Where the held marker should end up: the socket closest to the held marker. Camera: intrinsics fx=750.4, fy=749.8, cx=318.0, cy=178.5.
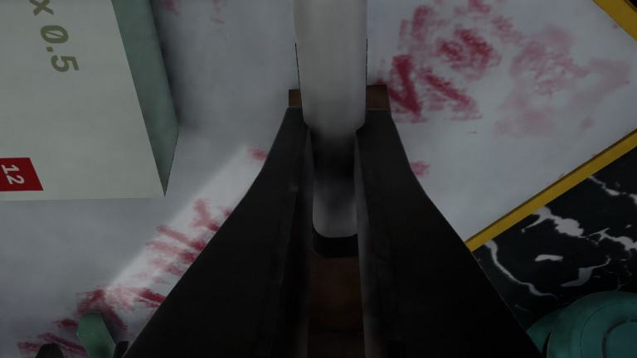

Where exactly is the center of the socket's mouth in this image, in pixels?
(339, 240)
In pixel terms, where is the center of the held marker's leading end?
(338, 222)
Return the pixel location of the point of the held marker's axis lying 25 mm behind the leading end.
(336, 170)
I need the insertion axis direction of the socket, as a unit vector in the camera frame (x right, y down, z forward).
[0.04, 0.71, 0.71]
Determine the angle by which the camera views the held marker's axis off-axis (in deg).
29
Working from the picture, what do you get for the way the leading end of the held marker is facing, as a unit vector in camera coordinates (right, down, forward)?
[0.04, 0.54, 0.84]
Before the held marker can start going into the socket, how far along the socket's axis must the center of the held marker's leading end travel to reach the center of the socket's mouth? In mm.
1 mm
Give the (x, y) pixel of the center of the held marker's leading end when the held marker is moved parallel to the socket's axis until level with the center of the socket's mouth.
(338, 225)
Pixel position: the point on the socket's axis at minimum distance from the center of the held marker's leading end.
(339, 237)
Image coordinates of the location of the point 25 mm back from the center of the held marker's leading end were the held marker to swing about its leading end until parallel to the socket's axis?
(335, 153)
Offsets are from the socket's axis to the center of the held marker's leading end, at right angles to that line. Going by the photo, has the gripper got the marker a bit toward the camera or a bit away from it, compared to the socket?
A bit away from the camera, 5 mm.
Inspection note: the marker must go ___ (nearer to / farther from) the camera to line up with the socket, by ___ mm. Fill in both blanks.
Nearer to, 5 mm
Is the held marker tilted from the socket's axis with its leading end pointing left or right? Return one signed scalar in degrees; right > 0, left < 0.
0
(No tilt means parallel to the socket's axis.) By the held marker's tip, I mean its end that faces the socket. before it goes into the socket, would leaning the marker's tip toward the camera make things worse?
no
